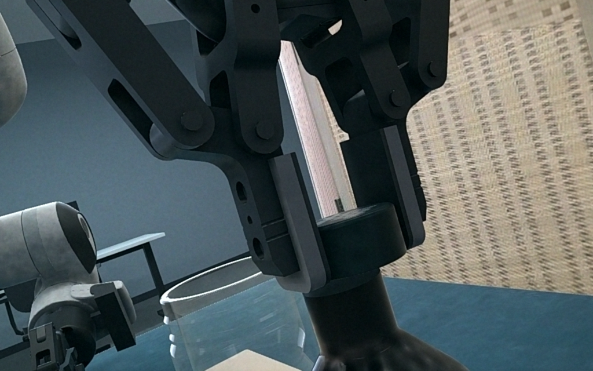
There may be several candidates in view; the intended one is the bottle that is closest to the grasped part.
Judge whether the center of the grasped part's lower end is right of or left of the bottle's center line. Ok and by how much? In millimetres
6 mm right
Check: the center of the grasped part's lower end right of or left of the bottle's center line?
Right
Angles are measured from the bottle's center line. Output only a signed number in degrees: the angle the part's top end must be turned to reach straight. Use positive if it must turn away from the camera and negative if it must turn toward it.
-2
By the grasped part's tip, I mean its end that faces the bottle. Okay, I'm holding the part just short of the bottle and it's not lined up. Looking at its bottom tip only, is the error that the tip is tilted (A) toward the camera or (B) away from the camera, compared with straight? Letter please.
A
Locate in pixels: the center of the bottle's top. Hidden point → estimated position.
(340, 280)
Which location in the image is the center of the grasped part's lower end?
(357, 264)
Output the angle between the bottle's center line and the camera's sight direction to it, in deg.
76
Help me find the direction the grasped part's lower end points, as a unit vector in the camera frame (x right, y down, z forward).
[0.29, 0.96, 0.01]
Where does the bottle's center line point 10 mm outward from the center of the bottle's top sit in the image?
(330, 248)
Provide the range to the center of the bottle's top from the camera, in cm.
15.5 cm
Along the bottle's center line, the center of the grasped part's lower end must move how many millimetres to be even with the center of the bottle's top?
3 mm
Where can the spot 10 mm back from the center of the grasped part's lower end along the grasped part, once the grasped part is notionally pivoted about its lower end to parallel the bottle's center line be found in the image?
(347, 232)
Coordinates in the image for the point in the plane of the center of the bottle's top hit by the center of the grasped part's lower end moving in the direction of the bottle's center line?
(361, 273)
